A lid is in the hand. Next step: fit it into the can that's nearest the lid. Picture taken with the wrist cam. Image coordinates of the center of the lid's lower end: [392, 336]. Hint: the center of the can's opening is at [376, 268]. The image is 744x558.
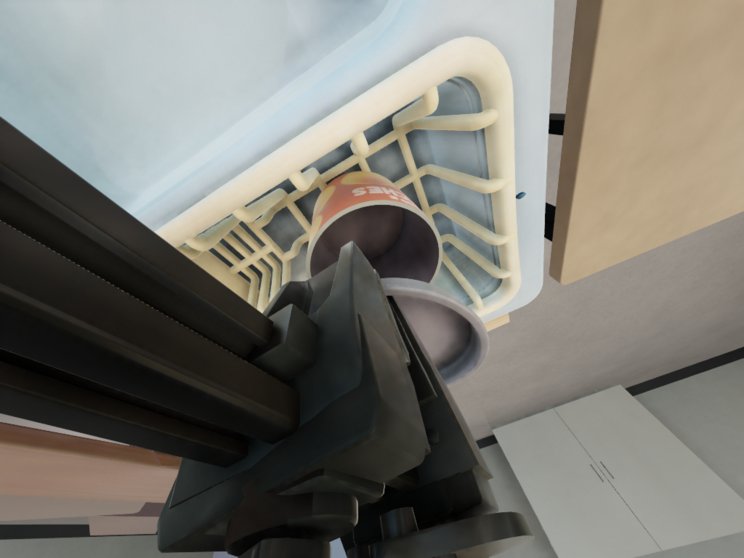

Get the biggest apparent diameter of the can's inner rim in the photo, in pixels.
131 px
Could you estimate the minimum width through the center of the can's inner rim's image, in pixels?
107 px
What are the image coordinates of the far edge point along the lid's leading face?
[404, 374]
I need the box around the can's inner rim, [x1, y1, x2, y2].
[310, 204, 438, 314]
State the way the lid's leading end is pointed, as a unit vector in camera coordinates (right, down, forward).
[0.07, -0.63, 0.77]
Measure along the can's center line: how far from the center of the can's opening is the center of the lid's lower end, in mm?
30 mm
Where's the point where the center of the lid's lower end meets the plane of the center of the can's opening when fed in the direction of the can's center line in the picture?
[378, 288]
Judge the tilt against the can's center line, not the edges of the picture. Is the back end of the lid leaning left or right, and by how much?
Left, 14°
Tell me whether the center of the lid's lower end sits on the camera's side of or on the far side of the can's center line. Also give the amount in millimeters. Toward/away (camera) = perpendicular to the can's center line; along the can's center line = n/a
Far side, 12 mm
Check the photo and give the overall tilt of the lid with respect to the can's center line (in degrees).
14°
